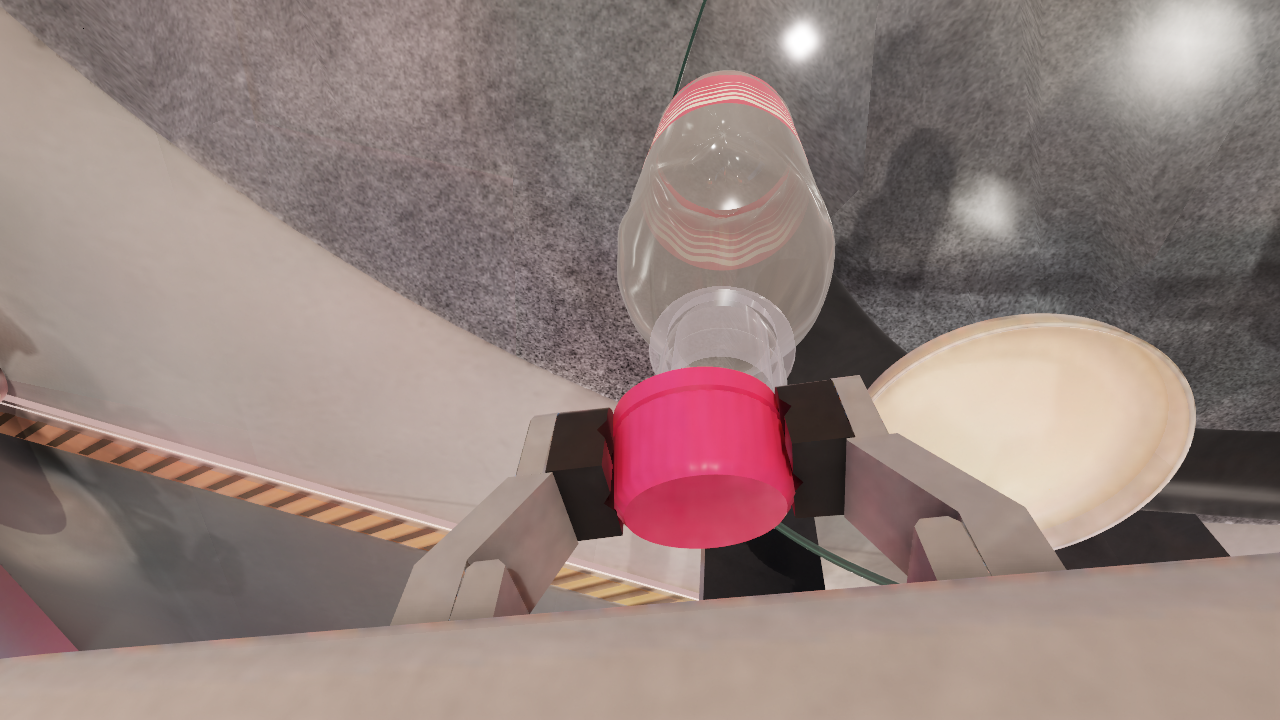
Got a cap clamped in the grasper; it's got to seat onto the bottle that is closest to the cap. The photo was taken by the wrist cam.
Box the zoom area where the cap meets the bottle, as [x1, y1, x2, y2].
[570, 150, 930, 510]
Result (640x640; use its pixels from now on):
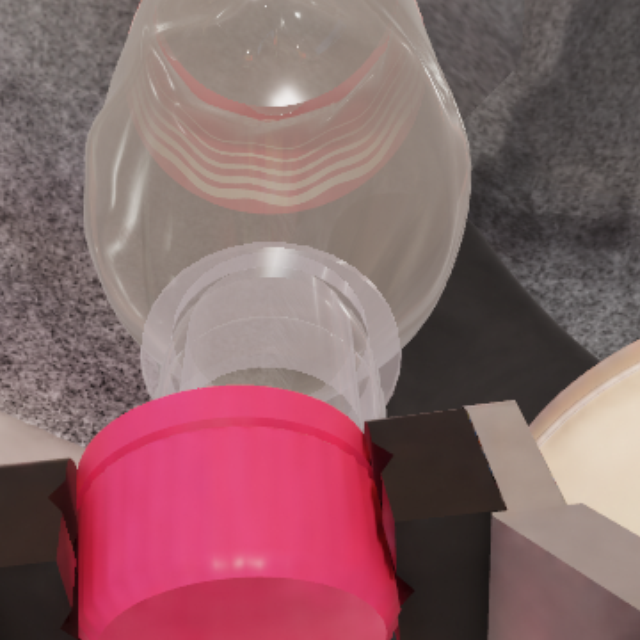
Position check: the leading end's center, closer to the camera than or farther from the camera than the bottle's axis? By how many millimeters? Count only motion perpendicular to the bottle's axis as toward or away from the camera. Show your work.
Leading end at [223, 479], bottle at [267, 445]
Gap along the axis ≈ 10.0 mm
Pushed straight on, it lands at [227, 422]
Its miss has a component of 20.8 px closer to the camera
Scale that way ≈ 6.97 px/mm
Offset = 20.8 / 6.97 = 3.0 mm
=> Closer, 3.0 mm
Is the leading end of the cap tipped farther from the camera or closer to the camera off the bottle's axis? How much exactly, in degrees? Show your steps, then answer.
If it were straight, the cap would be seen about 40° from end-on
It's seen about 55° from end-on
Its rear end leans 55 - 40 = 15° farther from the camera, so its leading end points closer to the camera
=> Closer, 15°
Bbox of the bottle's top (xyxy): [155, 351, 381, 528]
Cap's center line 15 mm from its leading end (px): [236, 608]
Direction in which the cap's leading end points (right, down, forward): [-0.02, -0.76, 0.65]
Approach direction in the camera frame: [0.12, -0.56, 0.82]
